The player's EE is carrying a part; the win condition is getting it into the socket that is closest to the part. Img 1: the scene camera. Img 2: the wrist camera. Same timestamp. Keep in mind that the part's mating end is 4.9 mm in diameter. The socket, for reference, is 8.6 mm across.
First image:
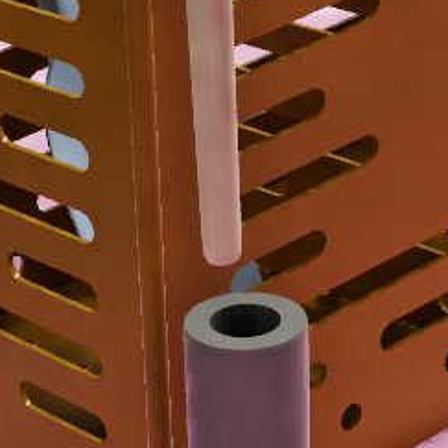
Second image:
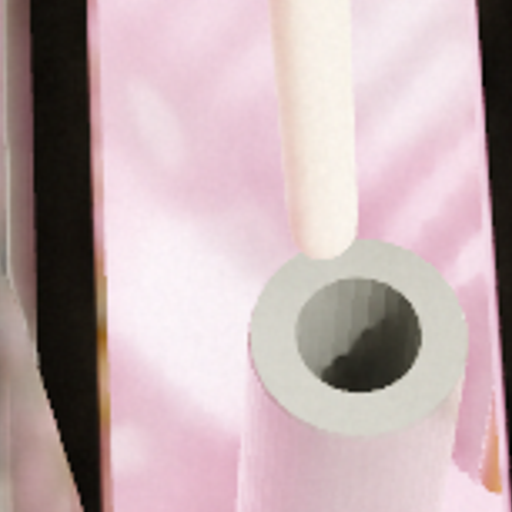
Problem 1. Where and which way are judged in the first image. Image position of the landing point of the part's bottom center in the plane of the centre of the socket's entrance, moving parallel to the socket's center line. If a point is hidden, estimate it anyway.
(225, 331)

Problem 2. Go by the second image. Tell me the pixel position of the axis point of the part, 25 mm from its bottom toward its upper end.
(310, 37)

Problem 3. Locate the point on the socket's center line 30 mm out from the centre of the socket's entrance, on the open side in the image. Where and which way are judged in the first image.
(238, 93)

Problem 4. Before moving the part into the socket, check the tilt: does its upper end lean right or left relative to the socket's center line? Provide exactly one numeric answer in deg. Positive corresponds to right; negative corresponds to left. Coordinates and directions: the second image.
-4

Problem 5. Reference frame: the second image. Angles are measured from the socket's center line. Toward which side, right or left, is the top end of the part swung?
left

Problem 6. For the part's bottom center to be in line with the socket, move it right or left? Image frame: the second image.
right

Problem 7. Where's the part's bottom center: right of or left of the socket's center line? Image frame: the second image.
left

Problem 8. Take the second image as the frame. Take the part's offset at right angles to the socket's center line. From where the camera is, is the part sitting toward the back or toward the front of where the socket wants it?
back

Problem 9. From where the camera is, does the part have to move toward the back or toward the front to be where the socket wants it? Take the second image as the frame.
front

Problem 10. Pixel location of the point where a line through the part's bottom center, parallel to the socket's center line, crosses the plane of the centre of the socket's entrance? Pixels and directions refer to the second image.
(317, 305)

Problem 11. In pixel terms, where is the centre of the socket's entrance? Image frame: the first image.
(245, 320)

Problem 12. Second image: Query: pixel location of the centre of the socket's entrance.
(358, 334)

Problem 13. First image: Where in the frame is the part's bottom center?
(222, 259)

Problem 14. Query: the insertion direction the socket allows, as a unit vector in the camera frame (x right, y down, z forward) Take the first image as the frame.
[0.13, 0.85, 0.50]

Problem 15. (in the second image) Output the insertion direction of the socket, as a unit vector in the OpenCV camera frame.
[-0.08, 0.65, 0.76]

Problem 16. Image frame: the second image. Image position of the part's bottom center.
(323, 236)

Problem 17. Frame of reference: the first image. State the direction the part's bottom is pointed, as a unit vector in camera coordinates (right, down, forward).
[0.16, 0.81, 0.56]

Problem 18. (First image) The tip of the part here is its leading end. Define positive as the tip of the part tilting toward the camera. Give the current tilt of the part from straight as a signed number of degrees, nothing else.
-4

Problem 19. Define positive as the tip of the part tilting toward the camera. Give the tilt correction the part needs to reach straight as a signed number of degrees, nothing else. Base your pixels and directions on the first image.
4
